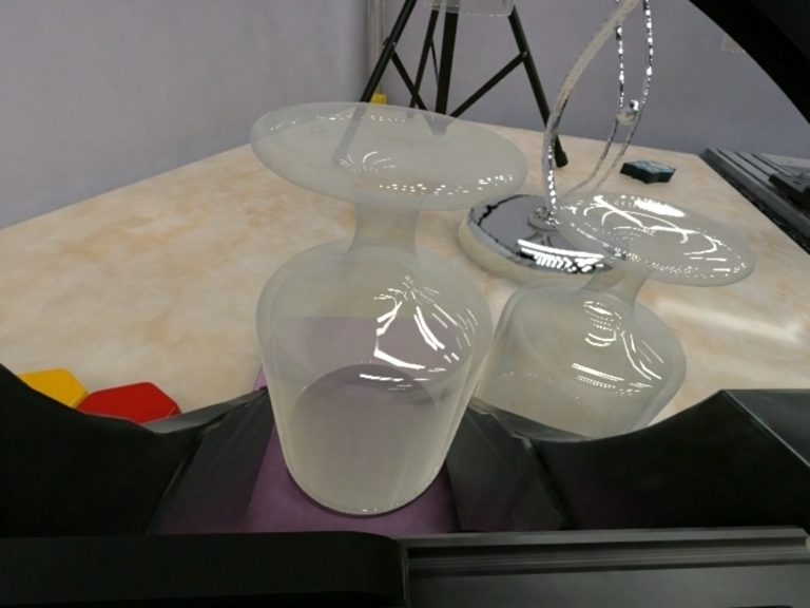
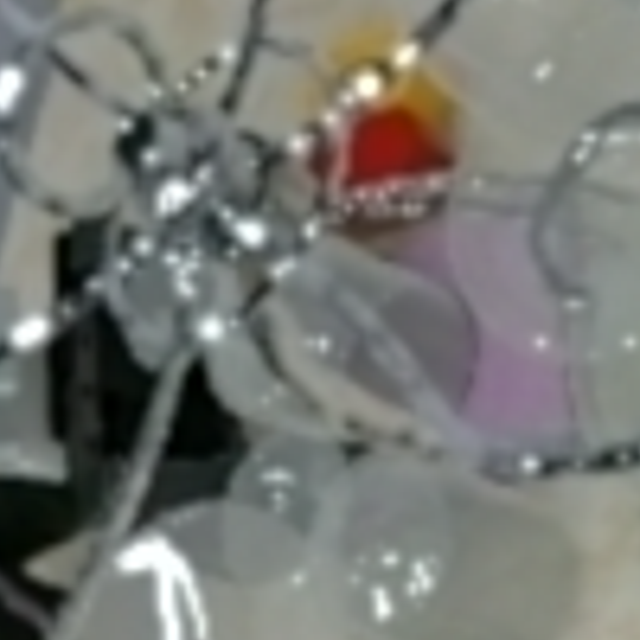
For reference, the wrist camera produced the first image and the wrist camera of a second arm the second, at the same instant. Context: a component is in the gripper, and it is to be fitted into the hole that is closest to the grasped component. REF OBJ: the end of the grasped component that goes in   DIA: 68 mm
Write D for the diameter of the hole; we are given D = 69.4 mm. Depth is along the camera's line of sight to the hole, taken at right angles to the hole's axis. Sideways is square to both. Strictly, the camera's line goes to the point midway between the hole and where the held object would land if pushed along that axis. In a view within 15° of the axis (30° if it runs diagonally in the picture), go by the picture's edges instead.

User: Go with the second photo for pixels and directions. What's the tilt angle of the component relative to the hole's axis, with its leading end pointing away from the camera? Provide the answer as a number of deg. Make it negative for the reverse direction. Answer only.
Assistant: +1

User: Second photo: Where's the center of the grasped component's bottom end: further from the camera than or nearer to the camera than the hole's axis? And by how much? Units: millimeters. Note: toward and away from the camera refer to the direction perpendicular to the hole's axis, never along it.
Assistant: 0.3 mm nearer

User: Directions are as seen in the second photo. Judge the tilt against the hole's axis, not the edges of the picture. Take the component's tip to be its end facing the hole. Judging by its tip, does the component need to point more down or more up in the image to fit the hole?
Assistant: down

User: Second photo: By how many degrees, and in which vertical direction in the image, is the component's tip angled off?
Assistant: 3° up

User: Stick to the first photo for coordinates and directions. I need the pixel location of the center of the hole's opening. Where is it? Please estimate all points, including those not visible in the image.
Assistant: [366, 427]

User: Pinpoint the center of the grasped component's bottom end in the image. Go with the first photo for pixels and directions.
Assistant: [367, 424]

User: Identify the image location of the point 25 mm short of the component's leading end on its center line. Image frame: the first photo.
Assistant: [370, 388]

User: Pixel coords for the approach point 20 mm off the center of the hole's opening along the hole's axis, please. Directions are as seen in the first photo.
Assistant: [366, 399]

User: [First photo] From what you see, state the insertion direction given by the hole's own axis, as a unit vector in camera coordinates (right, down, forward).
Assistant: [-0.07, 0.77, 0.63]

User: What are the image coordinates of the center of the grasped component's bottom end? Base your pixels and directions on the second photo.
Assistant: [403, 371]

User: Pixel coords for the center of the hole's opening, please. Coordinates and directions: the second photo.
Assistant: [407, 372]

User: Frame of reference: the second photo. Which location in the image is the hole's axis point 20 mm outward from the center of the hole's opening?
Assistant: [371, 354]

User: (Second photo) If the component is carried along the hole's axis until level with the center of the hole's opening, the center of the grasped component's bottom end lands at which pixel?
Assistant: [407, 372]

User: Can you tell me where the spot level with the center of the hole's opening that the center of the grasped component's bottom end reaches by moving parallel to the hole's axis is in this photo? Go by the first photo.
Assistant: [367, 427]

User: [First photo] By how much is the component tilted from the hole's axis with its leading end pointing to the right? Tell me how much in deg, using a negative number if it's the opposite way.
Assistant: -3

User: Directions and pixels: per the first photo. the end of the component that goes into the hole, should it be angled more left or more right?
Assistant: right
